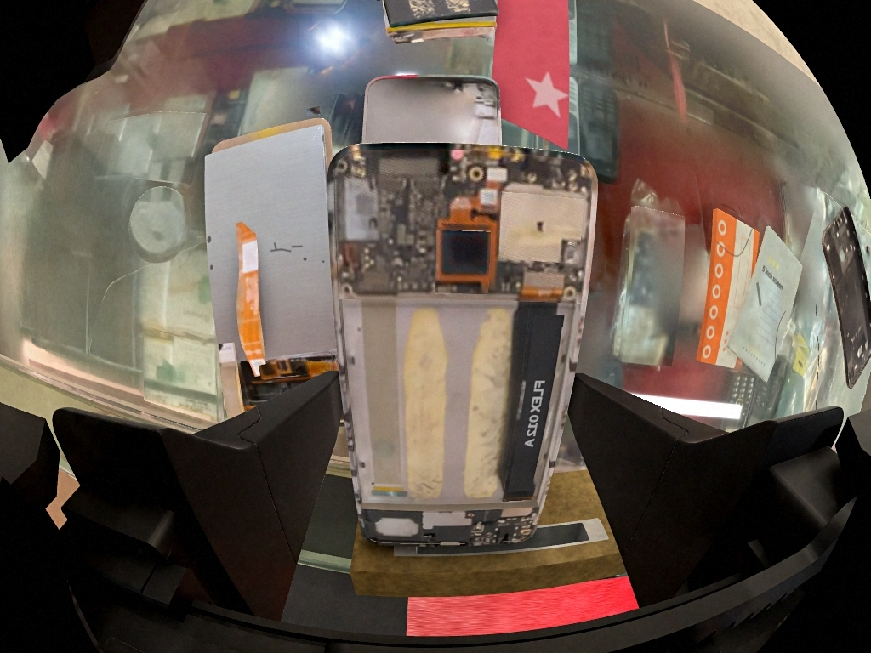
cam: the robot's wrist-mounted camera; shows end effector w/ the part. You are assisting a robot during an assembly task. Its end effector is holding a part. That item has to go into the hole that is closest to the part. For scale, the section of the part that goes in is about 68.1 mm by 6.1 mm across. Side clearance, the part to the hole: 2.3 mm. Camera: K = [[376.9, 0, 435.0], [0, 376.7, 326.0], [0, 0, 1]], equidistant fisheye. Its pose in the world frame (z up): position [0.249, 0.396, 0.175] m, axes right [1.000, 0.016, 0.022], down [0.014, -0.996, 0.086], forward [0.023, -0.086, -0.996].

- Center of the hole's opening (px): [505, 540]
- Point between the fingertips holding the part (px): [452, 390]
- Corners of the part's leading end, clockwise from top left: [372, 533], [521, 532], [523, 543], [371, 545]
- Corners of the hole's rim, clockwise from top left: [416, 533], [582, 522], [590, 540], [416, 553]
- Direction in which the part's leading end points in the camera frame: [-0.02, 0.94, 0.34]
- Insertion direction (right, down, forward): [-0.02, 0.94, 0.34]
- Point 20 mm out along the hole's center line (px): [512, 509]
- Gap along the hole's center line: 0.002 m
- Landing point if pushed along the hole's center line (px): [447, 544]
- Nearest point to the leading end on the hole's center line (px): [505, 537]
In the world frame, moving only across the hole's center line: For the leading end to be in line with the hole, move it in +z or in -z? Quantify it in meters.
-z, 0.001 m
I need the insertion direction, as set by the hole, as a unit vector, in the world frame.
[0.00, -0.97, -0.26]
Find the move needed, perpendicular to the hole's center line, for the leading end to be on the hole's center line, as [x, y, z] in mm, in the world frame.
[23.6, 0.2, -0.9]
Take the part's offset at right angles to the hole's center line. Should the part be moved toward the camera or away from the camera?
away from the camera
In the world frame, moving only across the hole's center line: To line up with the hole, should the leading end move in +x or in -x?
+x
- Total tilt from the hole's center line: 0°
